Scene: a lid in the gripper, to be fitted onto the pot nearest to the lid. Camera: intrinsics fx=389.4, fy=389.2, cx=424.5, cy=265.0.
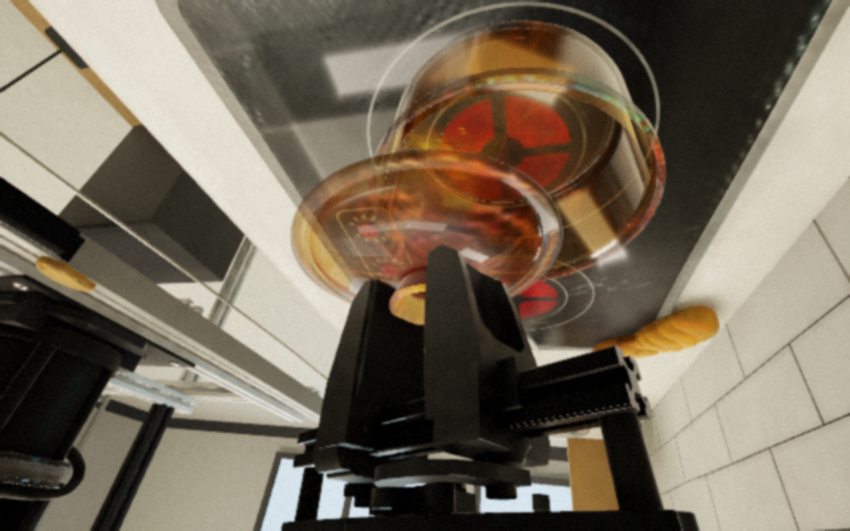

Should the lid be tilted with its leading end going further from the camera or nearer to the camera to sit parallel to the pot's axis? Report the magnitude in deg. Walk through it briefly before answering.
If it were straight, the lid would be seen about 54° from end-on
It's seen about 54° from end-on
Its tail end leans 54 - 54 = 0°
Final answer: 0°
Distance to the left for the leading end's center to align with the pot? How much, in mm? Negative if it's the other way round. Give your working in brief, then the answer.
Leading end at (426, 252), pot at (506, 206)
Gap along the axis ≈ 14.6 mm
Pushed straight on, it lands at (431, 218)
Its miss has a component of 73.8 px to the left
Scale that way ≈ 3.04 px/mm
Offset = 73.8 / 3.04 = 24.3 mm
Final answer: -24.3
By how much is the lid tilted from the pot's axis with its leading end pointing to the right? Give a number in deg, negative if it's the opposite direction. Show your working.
Leading end at (426, 252)
10 mm back along its center line: (427, 279)
If it were straight, that would be at (423, 278)
The difference has a component of 4.1 px to the right
At about 3.25 px/mm, that's 4.1 / 3.25 = 1.3 mm
Its tail end leans asin(1.3 / 10) = 7° that way, so its leading end points to the left
Final answer: -7
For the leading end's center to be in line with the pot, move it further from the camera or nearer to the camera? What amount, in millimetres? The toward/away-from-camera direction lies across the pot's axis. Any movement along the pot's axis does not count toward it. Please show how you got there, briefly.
Leading end at (426, 252), pot at (506, 206)
Gap along the axis ≈ 14.6 mm
Pushed straight on, it lands at (431, 218)
Its miss has a component of 15.9 px further from the camera
Scale that way ≈ 2.06 px/mm
Offset = 15.9 / 2.06 = 7.7 mm
Final answer: Nearer, 7.7 mm
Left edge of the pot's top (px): (375, 199)
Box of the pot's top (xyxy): [375, 79, 657, 278]
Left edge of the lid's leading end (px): (298, 257)
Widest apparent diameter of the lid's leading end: 270 px
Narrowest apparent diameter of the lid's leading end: 164 px
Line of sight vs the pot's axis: 47°
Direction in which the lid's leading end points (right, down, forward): [-0.01, -0.83, 0.56]
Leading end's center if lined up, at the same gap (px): (506, 242)
